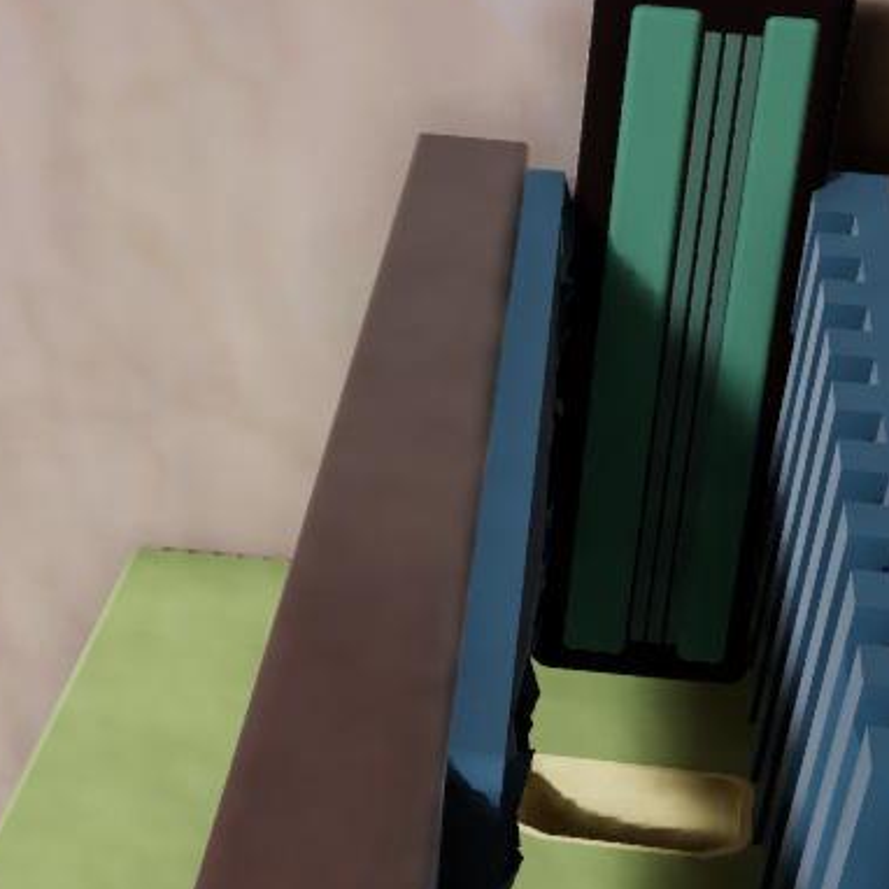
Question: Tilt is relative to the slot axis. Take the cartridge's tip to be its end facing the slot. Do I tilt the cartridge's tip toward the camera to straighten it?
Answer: No.
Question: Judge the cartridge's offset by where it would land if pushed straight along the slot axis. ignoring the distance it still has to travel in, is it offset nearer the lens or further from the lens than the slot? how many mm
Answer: further from the lens, 3 mm
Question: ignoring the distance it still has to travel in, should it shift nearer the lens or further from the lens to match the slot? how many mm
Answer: nearer the lens, 3 mm
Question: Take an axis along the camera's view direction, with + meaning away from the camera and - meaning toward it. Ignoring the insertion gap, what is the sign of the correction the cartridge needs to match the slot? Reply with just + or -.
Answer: -
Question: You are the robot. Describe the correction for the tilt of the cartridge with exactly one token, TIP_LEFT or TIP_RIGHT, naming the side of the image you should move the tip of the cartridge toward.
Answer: TIP_RIGHT
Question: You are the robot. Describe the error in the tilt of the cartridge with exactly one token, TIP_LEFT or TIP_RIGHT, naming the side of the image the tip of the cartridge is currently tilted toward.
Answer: TIP_LEFT
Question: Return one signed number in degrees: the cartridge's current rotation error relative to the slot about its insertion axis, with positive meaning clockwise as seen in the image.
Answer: -6
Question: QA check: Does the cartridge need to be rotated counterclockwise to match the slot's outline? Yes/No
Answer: No
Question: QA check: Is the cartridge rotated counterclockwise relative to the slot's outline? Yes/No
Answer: Yes
